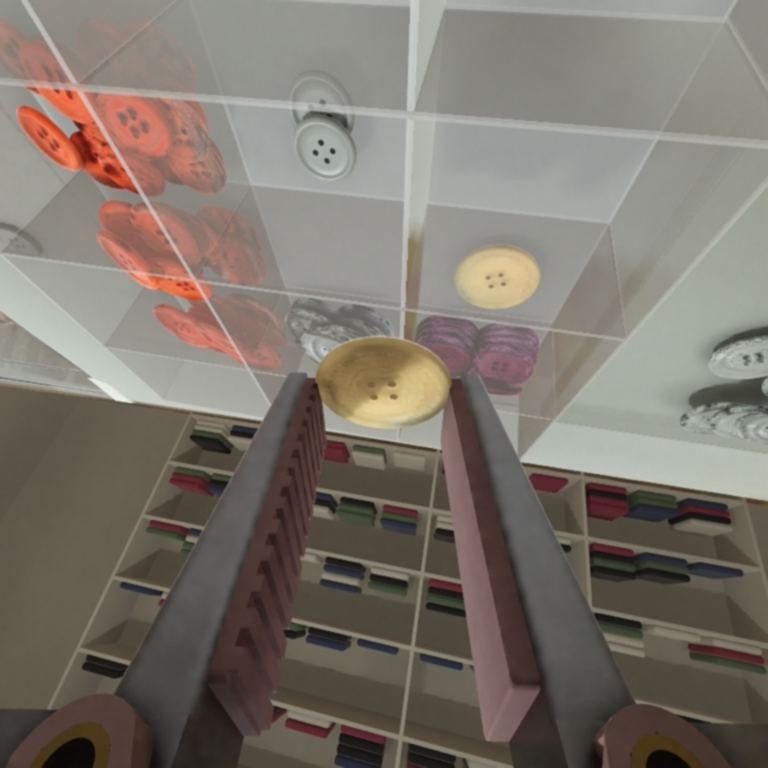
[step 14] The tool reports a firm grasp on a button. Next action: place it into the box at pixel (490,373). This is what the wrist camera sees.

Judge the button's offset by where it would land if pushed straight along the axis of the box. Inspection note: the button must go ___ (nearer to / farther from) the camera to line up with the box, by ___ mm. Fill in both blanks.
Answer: Farther from, 29.3 mm
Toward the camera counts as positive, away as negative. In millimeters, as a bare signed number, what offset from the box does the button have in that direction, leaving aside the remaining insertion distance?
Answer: 29.3
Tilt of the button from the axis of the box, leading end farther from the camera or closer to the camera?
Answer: farther
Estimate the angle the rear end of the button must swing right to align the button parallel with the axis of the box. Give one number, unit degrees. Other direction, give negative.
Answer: -7.7
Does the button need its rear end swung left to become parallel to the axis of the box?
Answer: yes
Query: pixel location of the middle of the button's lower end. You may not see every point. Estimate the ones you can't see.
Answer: (383, 382)
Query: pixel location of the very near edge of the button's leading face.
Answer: (379, 333)
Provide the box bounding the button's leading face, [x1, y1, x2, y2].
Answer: [318, 333, 450, 419]
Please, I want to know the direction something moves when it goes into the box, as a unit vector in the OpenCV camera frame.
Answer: [0.19, -0.86, 0.48]
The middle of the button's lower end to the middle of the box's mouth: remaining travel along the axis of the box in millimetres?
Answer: 24.8 mm
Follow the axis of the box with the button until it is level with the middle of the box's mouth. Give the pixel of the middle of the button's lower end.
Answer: (402, 299)
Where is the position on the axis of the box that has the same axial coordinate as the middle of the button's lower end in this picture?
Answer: (485, 447)
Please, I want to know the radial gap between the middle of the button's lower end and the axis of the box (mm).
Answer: 39.7
